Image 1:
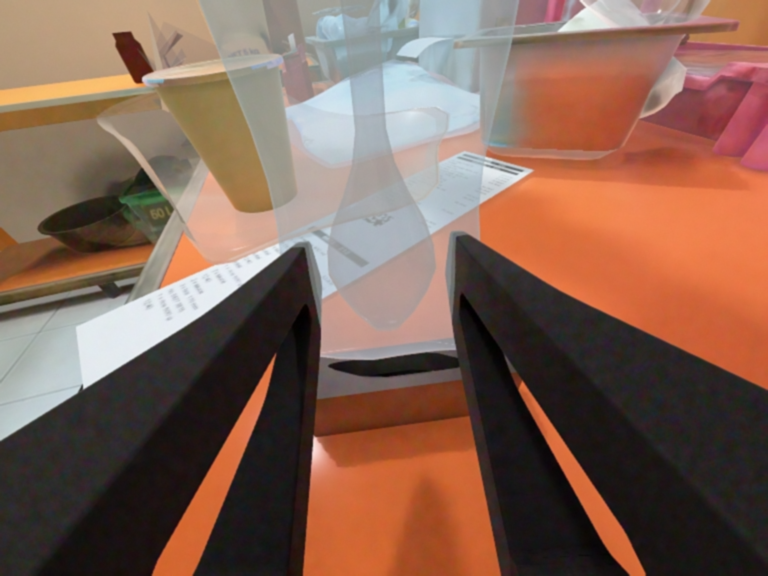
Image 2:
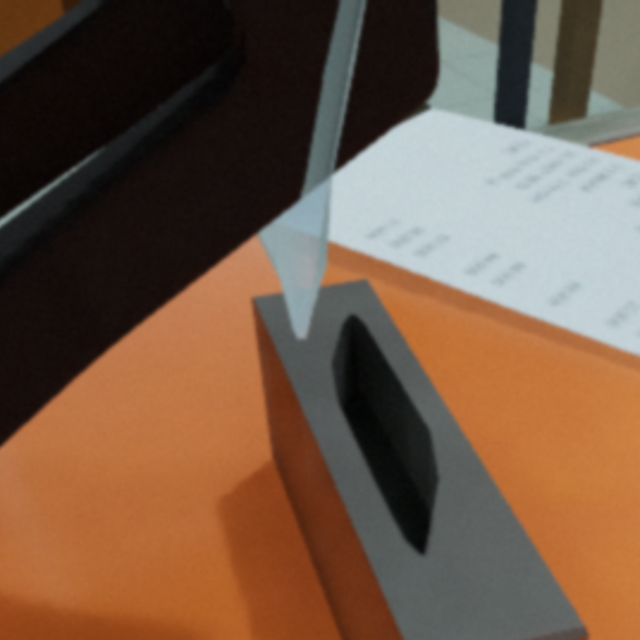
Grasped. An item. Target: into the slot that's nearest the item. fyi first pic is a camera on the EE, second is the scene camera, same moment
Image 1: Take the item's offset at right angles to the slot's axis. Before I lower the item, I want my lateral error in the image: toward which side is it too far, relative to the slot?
The left.

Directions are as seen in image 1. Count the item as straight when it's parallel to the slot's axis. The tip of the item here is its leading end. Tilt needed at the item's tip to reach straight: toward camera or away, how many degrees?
Away, 12°

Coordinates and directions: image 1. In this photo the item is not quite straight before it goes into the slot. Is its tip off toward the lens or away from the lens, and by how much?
Toward the lens, 12°

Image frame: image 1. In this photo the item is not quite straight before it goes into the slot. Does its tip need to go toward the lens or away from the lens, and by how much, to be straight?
Away from the lens, 12°

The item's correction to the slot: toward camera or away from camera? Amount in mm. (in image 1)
Away from camera, 11.0 mm.

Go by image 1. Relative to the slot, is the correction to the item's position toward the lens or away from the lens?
Away from the lens

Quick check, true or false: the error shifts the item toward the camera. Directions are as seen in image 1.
True
